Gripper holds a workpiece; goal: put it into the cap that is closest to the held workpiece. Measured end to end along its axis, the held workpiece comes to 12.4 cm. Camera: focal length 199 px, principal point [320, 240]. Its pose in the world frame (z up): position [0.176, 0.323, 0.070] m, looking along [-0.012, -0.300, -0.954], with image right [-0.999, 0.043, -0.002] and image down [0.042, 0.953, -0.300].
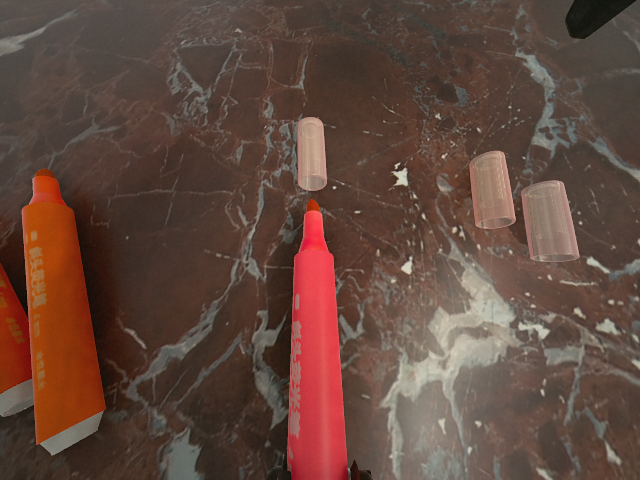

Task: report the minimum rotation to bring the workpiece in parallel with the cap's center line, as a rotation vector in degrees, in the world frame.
[-10, 0, 1]
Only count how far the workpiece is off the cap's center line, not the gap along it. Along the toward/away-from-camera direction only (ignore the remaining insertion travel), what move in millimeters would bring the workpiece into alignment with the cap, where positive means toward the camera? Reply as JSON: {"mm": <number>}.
{"mm": -8}
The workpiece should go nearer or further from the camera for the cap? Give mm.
Further, 8 mm.
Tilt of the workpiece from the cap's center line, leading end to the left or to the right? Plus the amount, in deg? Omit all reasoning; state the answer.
right, 0.9 degrees
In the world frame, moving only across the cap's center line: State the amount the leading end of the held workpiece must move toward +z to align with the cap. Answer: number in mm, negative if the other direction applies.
-8
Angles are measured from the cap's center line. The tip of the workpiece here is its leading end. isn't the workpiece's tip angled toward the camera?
no
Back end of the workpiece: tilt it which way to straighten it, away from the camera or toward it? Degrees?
Away from the camera, 10.2°
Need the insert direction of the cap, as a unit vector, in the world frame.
[0.00, -1.00, 0.00]
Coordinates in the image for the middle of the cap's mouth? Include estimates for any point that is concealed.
[312, 183]
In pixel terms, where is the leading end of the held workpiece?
[312, 202]
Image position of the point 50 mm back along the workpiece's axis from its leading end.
[314, 325]
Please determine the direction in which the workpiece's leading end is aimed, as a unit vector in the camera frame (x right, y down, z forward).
[-0.03, -0.88, 0.46]
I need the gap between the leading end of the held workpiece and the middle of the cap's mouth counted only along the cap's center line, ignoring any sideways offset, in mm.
15 mm
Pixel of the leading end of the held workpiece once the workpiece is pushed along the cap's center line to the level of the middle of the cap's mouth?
[311, 173]
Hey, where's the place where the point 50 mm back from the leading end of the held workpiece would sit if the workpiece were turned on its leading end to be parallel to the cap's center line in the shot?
[317, 325]
